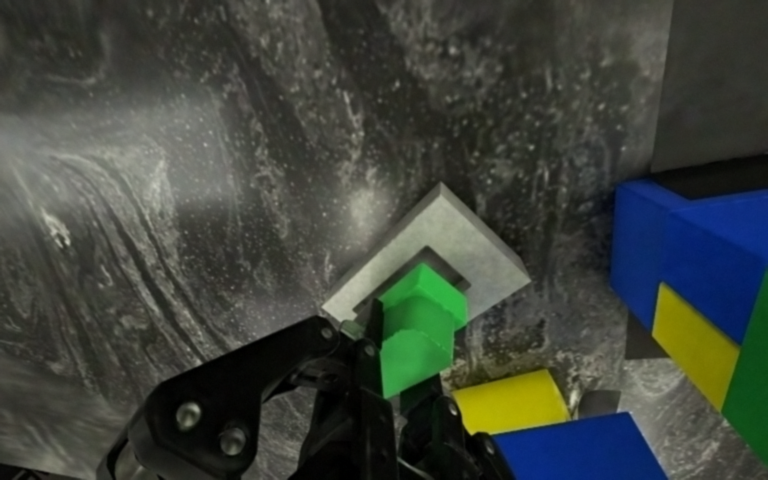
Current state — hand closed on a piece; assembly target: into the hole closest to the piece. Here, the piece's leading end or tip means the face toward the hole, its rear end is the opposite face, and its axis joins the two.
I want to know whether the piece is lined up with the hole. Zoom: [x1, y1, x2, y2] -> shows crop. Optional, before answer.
[330, 230, 530, 430]
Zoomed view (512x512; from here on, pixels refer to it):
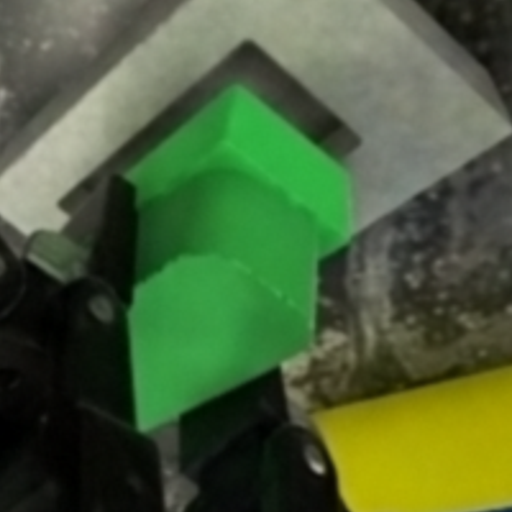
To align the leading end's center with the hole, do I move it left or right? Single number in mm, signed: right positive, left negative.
0.0
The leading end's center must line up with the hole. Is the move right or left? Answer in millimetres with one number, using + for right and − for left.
0.0
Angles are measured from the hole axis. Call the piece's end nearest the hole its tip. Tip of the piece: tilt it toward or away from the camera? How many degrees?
Away, 5°
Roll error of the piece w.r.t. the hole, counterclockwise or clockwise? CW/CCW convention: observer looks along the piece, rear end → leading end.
Counterclockwise
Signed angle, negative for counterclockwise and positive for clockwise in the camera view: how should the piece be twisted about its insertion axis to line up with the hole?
2°
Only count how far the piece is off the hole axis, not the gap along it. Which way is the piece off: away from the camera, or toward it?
away
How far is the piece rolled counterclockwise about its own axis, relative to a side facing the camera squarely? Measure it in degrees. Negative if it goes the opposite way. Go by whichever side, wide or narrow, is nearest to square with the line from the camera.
-30
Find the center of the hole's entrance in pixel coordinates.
[199, 175]
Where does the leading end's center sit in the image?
[194, 202]
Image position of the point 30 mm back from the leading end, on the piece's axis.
[166, 315]
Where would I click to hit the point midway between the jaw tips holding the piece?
[163, 255]
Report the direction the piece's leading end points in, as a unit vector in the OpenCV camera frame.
[0.24, -0.51, 0.83]
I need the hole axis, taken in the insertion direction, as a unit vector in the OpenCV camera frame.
[0.18, -0.44, 0.88]
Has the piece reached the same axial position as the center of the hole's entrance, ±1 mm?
No
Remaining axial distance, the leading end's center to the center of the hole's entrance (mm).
6.9 mm
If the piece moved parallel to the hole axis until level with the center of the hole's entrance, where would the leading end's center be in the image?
[197, 182]
